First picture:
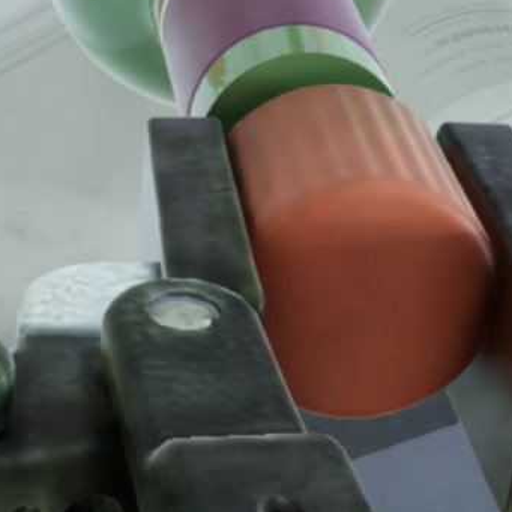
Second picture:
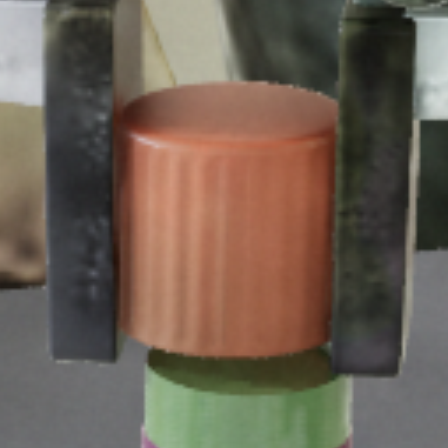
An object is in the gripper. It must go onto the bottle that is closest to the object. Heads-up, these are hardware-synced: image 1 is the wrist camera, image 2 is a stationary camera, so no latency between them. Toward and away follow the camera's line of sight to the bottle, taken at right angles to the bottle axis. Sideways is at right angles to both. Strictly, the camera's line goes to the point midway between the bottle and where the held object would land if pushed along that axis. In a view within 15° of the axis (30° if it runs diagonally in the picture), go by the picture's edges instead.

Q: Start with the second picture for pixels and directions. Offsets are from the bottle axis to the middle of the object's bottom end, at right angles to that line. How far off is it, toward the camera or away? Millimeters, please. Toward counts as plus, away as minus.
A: -4 mm

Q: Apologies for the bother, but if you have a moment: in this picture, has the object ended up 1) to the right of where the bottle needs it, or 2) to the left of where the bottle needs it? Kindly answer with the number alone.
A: 2

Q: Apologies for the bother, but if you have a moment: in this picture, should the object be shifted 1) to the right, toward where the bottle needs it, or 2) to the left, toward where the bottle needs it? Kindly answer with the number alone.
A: 1
